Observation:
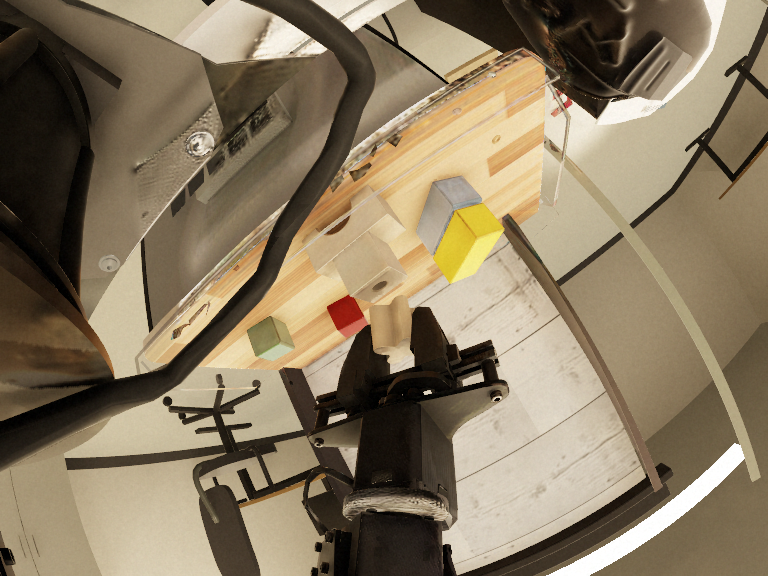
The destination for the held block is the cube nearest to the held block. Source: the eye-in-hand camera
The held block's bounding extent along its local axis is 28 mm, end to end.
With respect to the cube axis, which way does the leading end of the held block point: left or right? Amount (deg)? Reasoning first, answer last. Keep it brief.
Leading end at (394, 310)
20 mm back along its center line: (399, 339)
If it were straight, that would be at (410, 338)
The difference has a component of 10.1 px left
At about 1.76 px/mm, that's 10.1 / 1.76 = 5.7 mm
Its rear end leans asin(5.7 / 20) = 17° that way, so its leading end points right
Answer: 17° right
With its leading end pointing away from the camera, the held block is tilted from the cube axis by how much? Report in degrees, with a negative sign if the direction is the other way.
17
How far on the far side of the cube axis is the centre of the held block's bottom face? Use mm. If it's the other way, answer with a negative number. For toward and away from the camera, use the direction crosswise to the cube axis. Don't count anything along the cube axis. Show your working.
Leading end at (394, 310), cube at (380, 286)
Gap along the axis ≈ 17.7 mm
Pushed straight on, it lands at (380, 286)
Its miss has a component of 0.0 px away from the camera
Scale that way ≈ 0.65 px/mm
Offset = 0.0 / 0.65 = 0.0 mm
Answer: 0.0
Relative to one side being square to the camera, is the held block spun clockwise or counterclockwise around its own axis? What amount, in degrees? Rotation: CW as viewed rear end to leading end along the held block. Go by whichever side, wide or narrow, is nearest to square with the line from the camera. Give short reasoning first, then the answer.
Across its leading end, its midline runs from (376, 317) to (412, 303)
Square to the camera, that would run from (374, 313) to (414, 307)
So it's rolled about 21° counterclockwise
Answer: 21° counterclockwise
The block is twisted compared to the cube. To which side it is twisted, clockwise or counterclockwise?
Clockwise
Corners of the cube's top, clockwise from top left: (349, 297), (389, 266), (409, 277), (373, 303)
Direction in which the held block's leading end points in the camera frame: [-0.12, -0.78, 0.62]
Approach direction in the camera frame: [-0.46, -0.80, 0.39]
